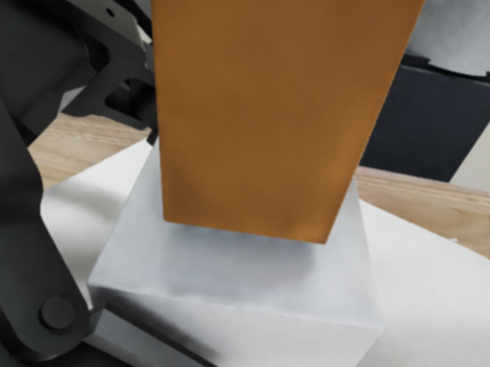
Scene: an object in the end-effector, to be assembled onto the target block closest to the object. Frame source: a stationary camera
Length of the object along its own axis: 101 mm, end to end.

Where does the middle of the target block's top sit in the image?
[252, 208]
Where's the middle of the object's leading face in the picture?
[253, 165]
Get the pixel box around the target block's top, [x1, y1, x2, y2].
[82, 127, 388, 330]
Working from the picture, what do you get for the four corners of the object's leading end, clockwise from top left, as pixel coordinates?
[202, 108], [315, 127], [326, 246], [162, 222]
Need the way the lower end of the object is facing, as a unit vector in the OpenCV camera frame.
[-0.15, 0.68, 0.72]
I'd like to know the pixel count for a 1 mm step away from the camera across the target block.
2.4
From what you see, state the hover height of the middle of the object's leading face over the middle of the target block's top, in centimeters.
0.75 cm
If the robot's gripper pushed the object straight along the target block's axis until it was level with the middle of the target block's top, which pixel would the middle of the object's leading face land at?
[249, 187]
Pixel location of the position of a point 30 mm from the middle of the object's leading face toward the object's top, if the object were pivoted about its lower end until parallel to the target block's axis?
[275, 52]
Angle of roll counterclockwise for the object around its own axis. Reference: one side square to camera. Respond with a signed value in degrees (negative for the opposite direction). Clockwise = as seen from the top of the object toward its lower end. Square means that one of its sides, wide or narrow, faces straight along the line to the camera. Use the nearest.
1
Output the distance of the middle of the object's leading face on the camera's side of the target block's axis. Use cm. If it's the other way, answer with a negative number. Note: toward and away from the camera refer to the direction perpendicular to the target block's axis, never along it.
-0.94
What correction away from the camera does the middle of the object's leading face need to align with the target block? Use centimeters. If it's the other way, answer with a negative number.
-0.94
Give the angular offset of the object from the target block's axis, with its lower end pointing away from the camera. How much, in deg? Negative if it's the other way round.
1
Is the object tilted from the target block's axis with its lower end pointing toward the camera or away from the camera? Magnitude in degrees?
Away, 1°
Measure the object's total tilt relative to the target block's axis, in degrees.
2°
